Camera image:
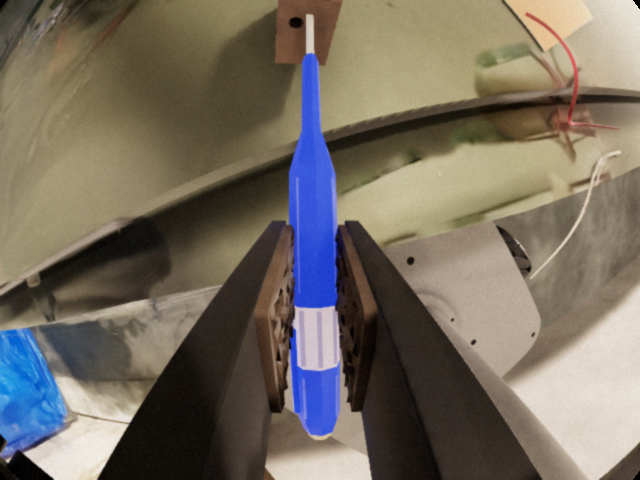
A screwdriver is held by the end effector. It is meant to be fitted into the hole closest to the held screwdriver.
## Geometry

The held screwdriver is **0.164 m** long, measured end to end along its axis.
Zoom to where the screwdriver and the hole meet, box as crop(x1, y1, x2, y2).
crop(250, 0, 350, 100)
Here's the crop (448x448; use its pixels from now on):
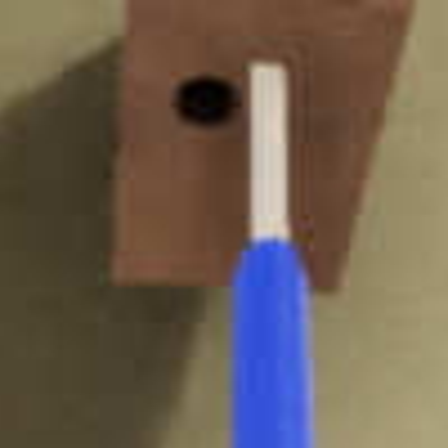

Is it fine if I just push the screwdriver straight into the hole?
Not yet. Tilt the screwdriver's back end 6° toward the camera, pivoting on its leading end. Move the screwdriver 6.0 mm left and 4.9 mm away from the camera. Then guide it straight in.

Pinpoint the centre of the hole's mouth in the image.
(205, 101)

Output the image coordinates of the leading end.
(267, 64)

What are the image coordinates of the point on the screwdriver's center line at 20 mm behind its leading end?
(269, 198)

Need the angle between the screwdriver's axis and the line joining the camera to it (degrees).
39

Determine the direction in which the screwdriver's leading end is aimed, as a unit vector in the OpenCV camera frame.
[-0.03, -1.00, 0.06]

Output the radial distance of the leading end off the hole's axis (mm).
7.7

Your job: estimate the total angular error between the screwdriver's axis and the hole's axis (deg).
6
